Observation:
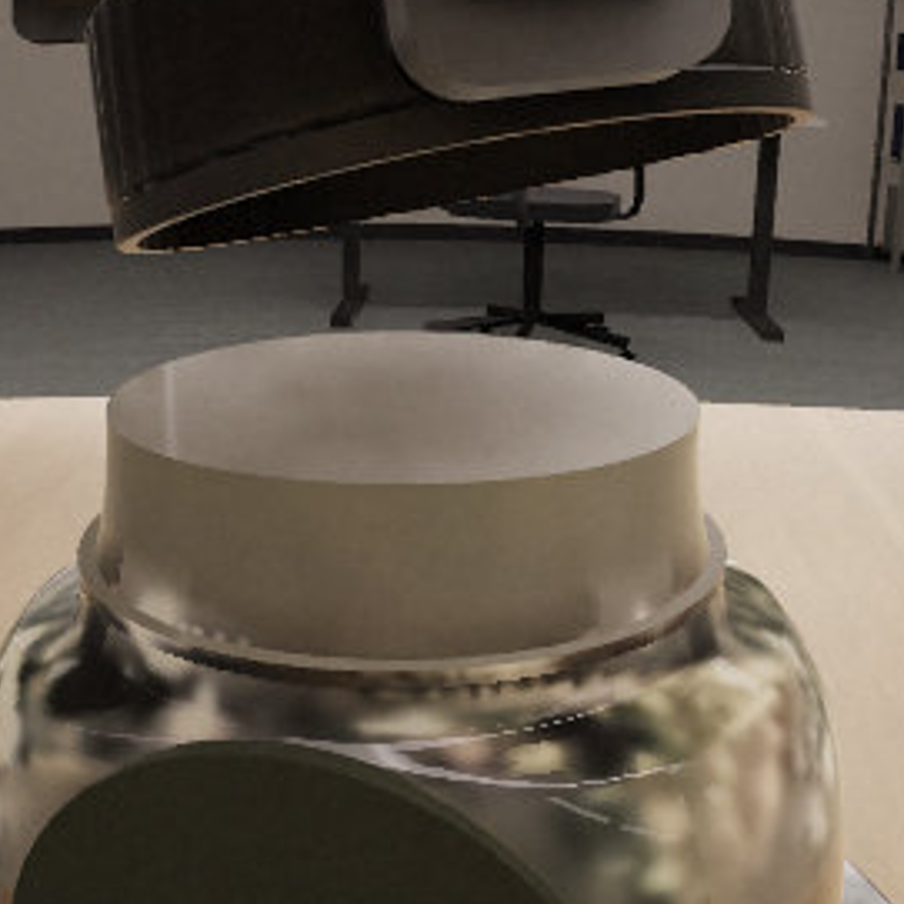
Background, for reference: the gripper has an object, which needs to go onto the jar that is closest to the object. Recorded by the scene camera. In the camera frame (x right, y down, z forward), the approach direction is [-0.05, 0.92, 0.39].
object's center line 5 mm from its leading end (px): (455, 126)
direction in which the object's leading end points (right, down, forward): [0.18, 0.95, 0.25]
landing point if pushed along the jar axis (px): (460, 389)
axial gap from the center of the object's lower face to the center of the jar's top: 19.6 mm
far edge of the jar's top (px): (409, 330)
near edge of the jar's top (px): (394, 485)
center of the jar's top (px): (402, 391)

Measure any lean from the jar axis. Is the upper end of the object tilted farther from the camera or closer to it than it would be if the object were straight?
farther
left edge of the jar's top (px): (110, 393)
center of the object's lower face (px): (465, 179)
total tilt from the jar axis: 16°
